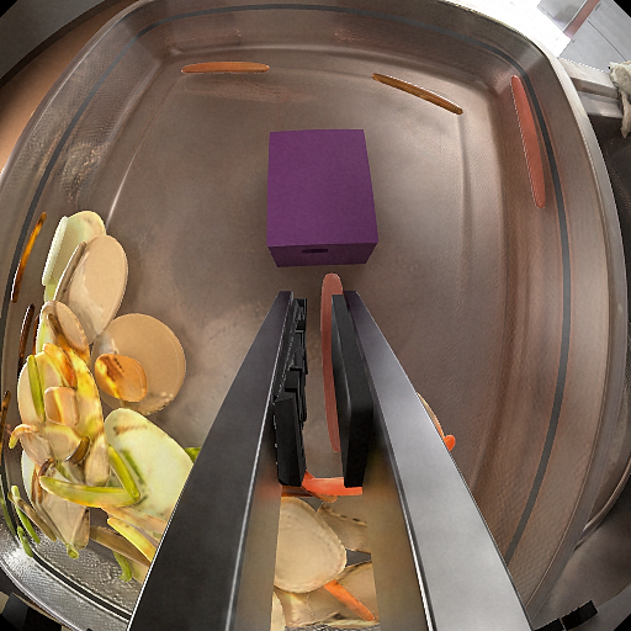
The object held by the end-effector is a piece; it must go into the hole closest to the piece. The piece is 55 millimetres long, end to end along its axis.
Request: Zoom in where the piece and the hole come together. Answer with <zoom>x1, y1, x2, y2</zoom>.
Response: <zoom>270, 200, 400, 330</zoom>
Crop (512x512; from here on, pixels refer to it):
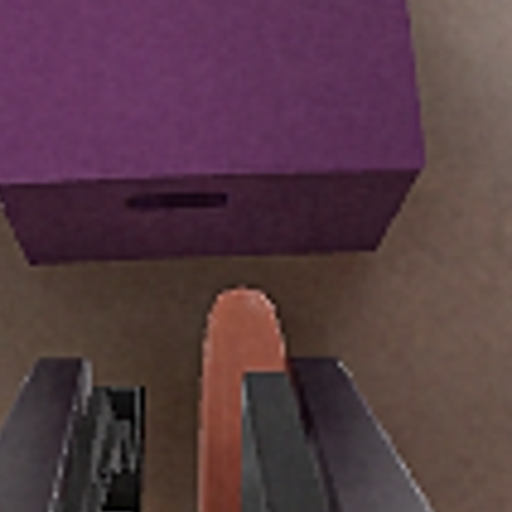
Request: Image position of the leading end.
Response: (240, 289)
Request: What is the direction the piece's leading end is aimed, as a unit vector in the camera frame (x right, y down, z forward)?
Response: [-0.05, -0.99, 0.09]
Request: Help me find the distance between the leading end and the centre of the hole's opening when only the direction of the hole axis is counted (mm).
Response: 7.9
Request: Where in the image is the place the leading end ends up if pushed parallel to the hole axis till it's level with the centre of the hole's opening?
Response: (235, 193)
